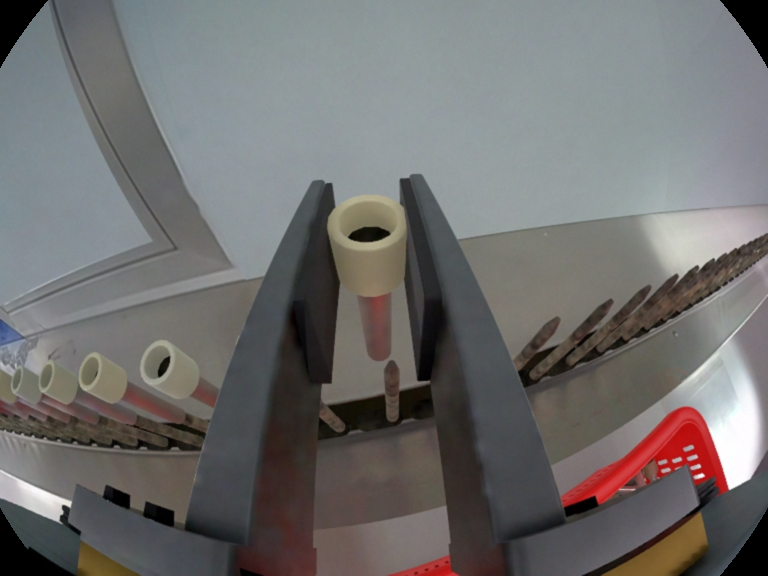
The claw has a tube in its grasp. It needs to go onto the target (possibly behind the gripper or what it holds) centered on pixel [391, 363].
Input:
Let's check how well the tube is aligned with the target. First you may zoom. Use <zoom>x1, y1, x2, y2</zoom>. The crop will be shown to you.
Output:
<zoom>340, 290, 440, 390</zoom>
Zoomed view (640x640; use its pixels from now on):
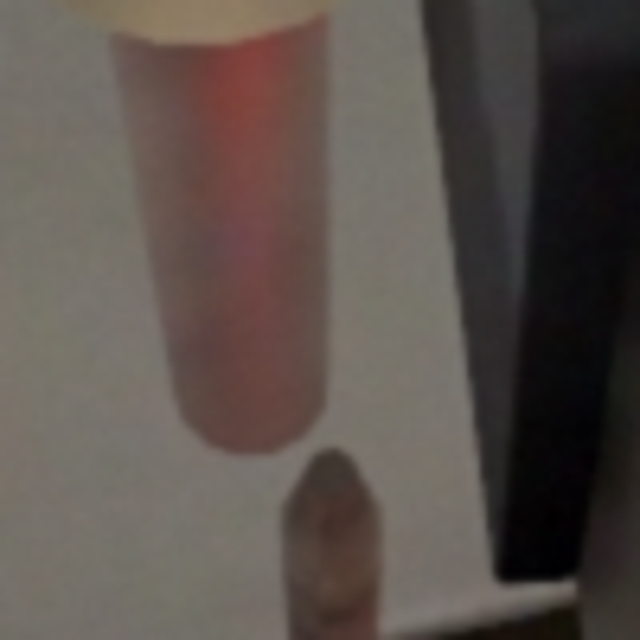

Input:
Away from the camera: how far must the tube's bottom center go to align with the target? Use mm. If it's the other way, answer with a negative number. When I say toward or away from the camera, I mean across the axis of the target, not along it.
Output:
-5.5

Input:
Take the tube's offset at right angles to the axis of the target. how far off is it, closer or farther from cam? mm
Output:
farther, 5.5 mm

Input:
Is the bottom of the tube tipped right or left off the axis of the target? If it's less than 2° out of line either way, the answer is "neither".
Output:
neither

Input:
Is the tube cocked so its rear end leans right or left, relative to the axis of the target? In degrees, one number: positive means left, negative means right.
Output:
0

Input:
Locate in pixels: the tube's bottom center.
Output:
(251, 383)

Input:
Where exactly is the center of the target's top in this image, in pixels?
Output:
(331, 471)

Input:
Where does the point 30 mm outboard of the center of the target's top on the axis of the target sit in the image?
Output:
(328, 311)

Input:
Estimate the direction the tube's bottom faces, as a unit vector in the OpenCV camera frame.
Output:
[0.02, 0.56, 0.83]

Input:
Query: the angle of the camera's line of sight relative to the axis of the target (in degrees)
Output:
20

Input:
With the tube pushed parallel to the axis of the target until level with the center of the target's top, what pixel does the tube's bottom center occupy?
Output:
(254, 413)
